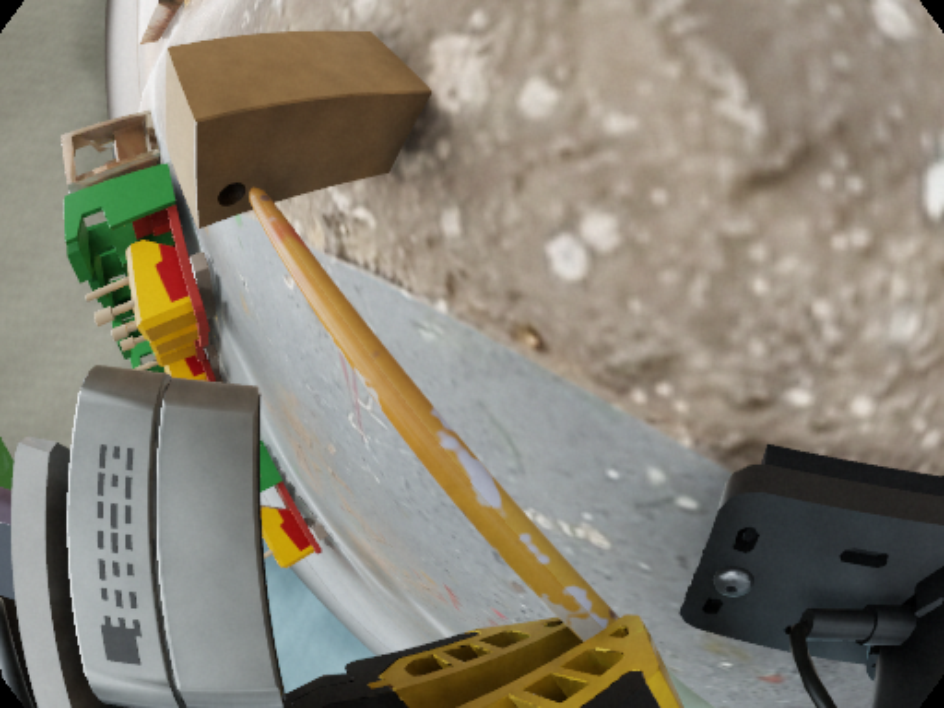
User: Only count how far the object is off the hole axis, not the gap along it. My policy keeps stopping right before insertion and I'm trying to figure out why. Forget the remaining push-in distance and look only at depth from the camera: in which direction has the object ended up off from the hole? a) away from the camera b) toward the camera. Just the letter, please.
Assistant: b
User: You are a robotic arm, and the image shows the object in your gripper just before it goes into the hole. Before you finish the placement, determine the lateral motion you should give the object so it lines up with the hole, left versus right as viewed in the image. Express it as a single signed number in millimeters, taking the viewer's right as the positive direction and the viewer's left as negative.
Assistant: -6 mm
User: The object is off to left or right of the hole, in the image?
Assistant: Right
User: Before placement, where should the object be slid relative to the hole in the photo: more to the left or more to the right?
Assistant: It should be slid more to the left.
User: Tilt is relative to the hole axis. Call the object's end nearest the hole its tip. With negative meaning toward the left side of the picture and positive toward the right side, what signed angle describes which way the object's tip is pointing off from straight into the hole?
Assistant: -3°
